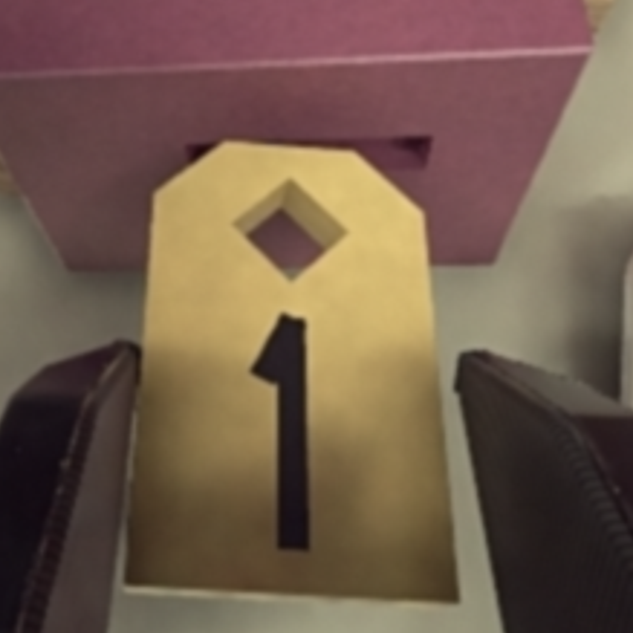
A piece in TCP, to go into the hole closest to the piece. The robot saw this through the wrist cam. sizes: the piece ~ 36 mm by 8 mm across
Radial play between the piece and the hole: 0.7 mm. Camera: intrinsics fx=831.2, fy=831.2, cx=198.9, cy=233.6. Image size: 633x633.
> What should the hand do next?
Roll the piece 11° counterclockwise, as seen from its tail end. Move the piece 3.2 mm right and 10.6 mm away from the camera. Then push it straight in.
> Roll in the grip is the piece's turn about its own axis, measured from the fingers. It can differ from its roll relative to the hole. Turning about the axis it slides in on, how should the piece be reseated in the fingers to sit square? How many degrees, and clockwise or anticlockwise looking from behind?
5 degrees anticlockwise
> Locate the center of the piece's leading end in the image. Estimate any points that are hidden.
[285, 160]
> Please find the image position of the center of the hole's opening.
[306, 157]
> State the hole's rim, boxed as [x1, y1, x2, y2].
[184, 135, 433, 176]
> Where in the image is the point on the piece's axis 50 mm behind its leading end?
[287, 531]
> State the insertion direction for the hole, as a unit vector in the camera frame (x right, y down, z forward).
[0.04, -0.88, 0.46]
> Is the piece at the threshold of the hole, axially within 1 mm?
No
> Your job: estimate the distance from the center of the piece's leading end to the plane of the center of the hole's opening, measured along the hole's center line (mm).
7.4 mm
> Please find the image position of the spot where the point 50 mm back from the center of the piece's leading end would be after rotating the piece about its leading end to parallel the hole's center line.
[290, 531]
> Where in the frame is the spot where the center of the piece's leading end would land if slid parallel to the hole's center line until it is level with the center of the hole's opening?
[284, 117]
